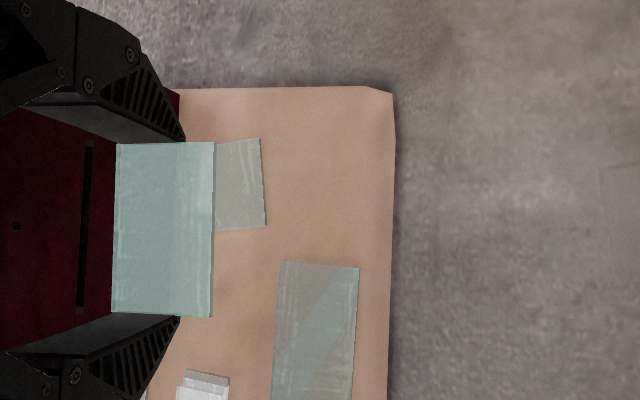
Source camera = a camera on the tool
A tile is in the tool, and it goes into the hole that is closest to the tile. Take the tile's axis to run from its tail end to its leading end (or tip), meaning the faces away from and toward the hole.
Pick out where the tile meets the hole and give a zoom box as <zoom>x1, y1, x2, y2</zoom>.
<zoom>0, 100, 290, 390</zoom>
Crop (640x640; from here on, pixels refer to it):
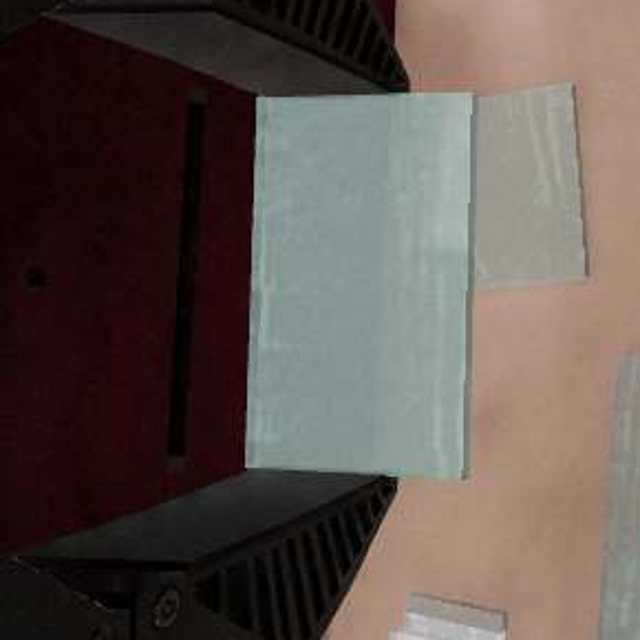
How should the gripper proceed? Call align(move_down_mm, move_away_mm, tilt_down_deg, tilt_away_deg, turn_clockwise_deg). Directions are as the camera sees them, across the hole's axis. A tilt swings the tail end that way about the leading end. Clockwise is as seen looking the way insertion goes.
align(0.1, 5.6, 1, -6, 1)
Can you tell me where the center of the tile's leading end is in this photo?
[256, 280]
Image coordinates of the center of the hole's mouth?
[186, 278]
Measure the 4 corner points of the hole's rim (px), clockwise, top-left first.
[188, 99], [206, 103], [185, 455], [166, 459]
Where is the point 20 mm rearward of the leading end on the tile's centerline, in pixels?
[350, 282]
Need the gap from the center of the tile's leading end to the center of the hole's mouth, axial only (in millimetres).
22.2
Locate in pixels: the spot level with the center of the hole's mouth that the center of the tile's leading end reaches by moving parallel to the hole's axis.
[164, 276]
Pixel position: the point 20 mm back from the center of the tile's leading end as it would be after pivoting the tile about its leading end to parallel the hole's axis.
[343, 284]
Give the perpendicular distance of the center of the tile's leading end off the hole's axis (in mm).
5.6
